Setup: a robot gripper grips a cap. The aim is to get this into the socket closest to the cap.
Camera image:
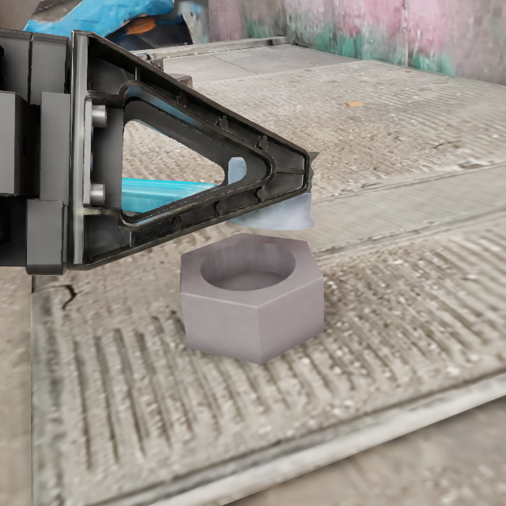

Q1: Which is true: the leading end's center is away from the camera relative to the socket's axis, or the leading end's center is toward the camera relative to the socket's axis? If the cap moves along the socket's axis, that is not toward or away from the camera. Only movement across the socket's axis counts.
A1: Away

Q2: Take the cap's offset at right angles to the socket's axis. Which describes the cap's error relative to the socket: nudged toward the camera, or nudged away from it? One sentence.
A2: It's nudged away from the camera.

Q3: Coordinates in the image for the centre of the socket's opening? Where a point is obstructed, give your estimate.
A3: (248, 264)

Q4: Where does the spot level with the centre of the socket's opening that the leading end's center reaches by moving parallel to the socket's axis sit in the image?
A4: (271, 254)

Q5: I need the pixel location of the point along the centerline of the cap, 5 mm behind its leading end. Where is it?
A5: (270, 207)

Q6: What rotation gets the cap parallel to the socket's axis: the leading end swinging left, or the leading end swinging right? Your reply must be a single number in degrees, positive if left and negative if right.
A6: -8

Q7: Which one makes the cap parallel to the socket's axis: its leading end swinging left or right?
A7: Right

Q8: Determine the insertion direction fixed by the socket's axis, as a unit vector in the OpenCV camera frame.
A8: [0.07, 0.89, 0.46]

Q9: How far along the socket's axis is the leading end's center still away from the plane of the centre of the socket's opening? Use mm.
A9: 13.6 mm

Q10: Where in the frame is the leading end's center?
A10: (269, 220)

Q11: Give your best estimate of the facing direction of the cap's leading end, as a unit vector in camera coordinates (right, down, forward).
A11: [-0.07, 0.97, 0.23]

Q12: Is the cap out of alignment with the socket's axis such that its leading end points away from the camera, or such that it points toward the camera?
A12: Toward
